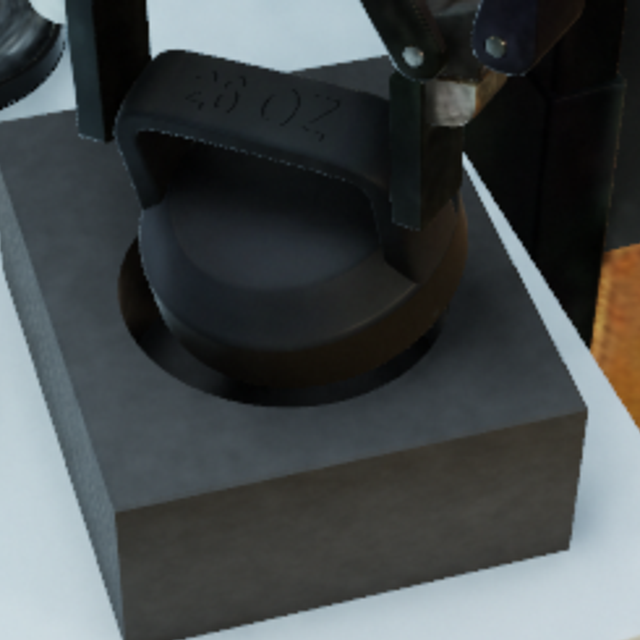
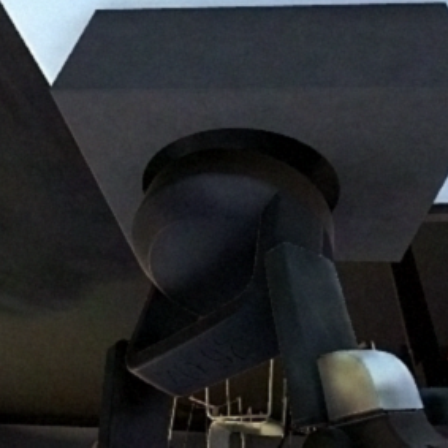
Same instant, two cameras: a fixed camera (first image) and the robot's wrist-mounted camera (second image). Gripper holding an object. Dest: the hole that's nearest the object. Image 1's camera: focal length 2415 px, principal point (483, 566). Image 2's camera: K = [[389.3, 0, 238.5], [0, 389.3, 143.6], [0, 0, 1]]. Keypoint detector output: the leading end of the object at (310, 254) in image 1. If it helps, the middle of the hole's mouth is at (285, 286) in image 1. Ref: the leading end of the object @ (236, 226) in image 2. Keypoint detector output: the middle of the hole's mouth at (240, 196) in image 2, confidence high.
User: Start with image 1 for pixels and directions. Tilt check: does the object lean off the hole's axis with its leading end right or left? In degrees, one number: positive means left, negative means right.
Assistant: -12
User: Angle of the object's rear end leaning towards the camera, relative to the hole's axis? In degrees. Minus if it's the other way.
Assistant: 10
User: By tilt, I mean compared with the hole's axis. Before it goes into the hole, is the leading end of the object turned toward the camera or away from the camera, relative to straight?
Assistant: away
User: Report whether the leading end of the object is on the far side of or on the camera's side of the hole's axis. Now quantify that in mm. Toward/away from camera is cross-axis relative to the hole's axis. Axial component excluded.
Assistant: 0.3 mm to the far side
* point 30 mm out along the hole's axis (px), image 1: (285, 191)
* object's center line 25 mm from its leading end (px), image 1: (288, 188)
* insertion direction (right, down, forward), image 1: [-0.06, 0.64, 0.77]
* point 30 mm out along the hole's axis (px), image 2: (236, 266)
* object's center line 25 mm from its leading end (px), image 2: (224, 277)
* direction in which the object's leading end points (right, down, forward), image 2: [0.16, -0.54, 0.83]
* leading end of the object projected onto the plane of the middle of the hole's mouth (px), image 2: (237, 204)
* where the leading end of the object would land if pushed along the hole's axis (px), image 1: (310, 286)
